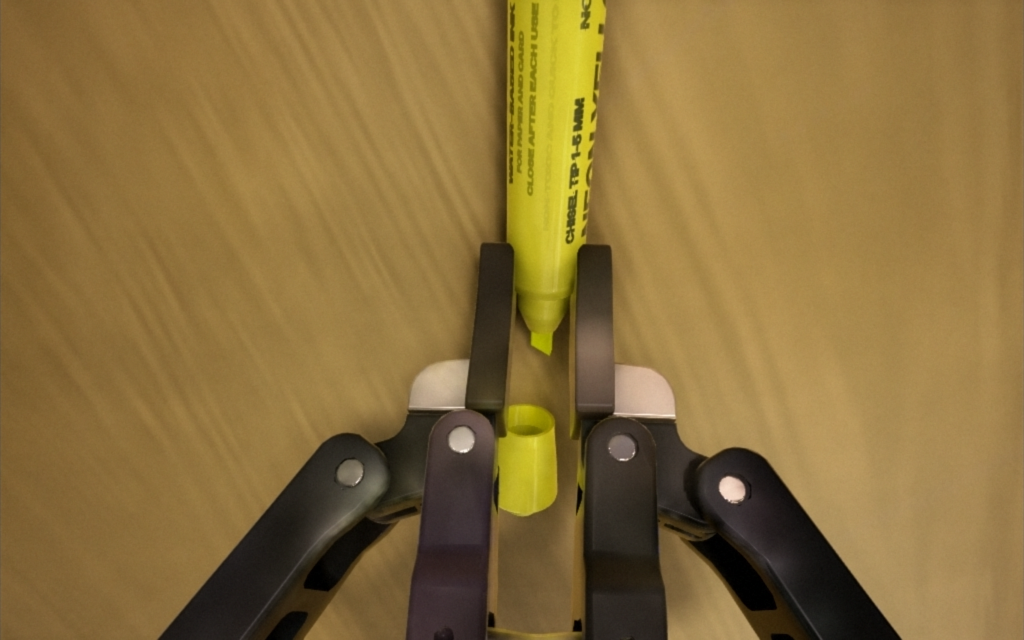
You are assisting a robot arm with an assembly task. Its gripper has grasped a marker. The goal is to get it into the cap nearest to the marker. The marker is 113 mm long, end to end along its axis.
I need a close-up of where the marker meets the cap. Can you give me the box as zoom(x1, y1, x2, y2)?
zoom(400, 220, 670, 490)
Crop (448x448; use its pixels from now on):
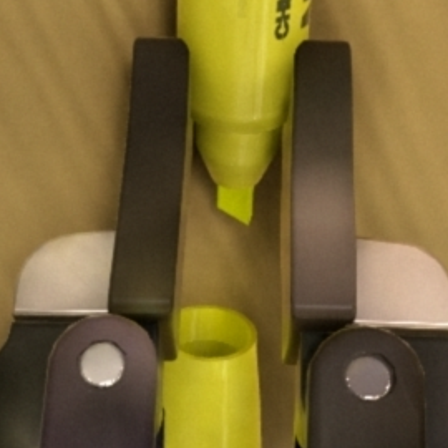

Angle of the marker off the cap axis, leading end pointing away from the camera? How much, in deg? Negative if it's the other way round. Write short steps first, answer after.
If it were straight, the marker would be seen about 62° from end-on
It's seen about 51° from end-on
Its tail end leans 62 - 51 = 11° closer to the camera, so its leading end points farther from the camera
So: 11

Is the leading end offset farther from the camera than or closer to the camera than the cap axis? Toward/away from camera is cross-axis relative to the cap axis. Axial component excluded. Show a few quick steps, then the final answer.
Leading end at (240, 218), cap at (208, 332)
Gap along the axis ≈ 18.3 mm
Pushed straight in, it lands at (234, 322)
Its miss has a component of 11.3 px farther from the camera
Scale that way ≈ 3.73 px/mm
Offset = 11.3 / 3.73 = 3.0 mm
So: Farther
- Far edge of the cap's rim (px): (210, 308)
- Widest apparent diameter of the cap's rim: 86 px
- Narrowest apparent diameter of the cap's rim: 49 px
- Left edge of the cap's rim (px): (165, 329)
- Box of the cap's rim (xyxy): [165, 308, 251, 358]
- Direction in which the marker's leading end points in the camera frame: [-0.01, 0.81, 0.58]
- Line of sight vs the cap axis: 55 degrees
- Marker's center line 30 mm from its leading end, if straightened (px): (251, 21)
